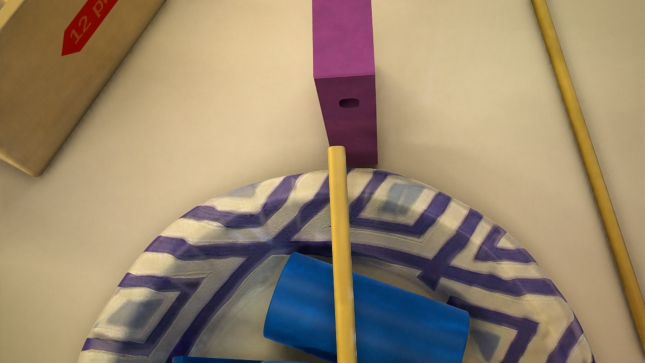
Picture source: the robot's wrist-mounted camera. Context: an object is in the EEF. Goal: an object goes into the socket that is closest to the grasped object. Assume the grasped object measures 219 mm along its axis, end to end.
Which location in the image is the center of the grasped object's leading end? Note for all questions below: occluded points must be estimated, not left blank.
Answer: [336, 148]
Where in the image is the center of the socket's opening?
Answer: [349, 103]
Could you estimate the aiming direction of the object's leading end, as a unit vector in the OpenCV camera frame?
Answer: [-0.04, -0.94, 0.33]
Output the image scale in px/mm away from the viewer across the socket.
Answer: 1.5
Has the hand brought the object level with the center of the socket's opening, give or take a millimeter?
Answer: No
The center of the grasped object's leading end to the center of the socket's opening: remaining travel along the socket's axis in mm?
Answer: 15.5 mm
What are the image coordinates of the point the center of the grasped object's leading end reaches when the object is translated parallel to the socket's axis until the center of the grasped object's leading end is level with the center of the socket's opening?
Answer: [335, 100]
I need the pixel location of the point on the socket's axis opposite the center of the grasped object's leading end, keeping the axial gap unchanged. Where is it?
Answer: [351, 151]
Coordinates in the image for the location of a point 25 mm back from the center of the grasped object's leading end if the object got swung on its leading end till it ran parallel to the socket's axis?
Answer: [338, 233]
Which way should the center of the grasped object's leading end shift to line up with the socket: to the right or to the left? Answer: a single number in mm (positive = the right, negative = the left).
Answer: 4.3
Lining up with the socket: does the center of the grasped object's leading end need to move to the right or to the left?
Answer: Right
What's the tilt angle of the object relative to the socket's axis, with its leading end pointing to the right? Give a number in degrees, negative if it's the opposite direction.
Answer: -1
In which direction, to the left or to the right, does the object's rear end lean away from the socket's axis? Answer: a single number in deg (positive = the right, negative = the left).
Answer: 1
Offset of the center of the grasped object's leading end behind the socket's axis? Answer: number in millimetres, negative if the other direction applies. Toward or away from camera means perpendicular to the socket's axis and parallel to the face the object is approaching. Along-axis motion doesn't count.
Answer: -2.4
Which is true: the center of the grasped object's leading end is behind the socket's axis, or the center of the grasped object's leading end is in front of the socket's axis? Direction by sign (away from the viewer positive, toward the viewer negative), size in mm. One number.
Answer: -2.4
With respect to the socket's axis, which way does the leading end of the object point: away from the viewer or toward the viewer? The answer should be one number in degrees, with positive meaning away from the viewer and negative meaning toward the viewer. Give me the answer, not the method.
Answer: 0
